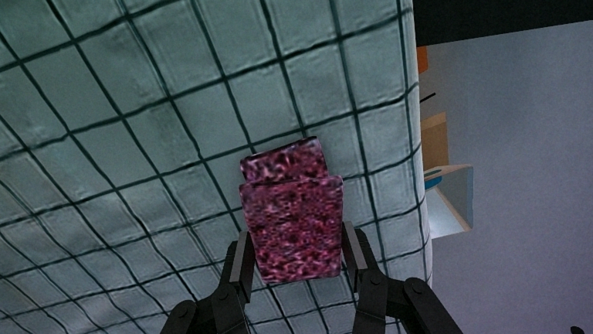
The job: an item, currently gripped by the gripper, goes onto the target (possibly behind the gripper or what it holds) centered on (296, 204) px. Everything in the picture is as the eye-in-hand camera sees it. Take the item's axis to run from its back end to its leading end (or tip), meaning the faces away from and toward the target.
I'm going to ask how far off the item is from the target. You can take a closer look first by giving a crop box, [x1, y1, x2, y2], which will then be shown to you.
[140, 60, 400, 320]
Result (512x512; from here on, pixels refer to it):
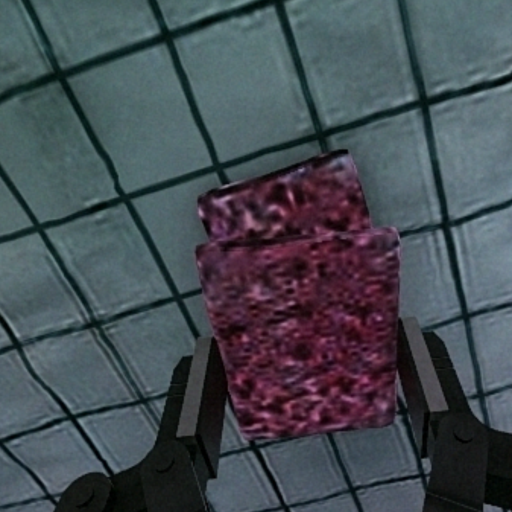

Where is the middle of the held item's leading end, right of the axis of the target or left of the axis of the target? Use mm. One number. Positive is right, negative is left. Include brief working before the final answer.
Leading end at (309, 342), target at (309, 283)
Gap along the axis ≈ 27.6 mm
Pushed straight on, it lands at (307, 296)
Its miss has a component of 1.8 px left
Scale that way ≈ 2.48 px/mm
Offset = 1.8 / 2.48 = 0.7 mm
So: -0.7

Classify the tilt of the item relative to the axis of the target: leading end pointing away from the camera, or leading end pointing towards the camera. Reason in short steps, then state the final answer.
If it were straight, the item would be seen about 40° from end-on
It's seen about 48° from end-on
Its back end leans 48 - 40 = 8° away from the camera, so its leading end points towards the camera
So: Towards

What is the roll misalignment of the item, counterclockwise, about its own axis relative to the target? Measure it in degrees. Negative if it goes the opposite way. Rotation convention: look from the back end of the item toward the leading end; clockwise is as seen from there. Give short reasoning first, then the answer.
Across its leading end, its midline runs from (221, 351) to (396, 333)
Matched to the target, that would run from (227, 363) to (395, 320)
So it's rolled about 12° clockwise
So: -12

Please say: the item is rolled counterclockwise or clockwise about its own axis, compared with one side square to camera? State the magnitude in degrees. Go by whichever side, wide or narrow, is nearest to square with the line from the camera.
Counterclockwise, 2°

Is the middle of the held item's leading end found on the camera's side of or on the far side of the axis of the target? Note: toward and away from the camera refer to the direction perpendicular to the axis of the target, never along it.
Far side

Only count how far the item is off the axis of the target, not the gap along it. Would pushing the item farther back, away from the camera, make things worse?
Yes

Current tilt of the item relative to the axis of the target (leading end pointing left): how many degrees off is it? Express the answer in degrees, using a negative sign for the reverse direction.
1
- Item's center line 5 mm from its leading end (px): (310, 353)
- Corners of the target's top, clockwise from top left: (189, 200), (351, 150), (409, 353), (275, 387)
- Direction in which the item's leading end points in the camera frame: [-0.05, -0.52, 0.85]
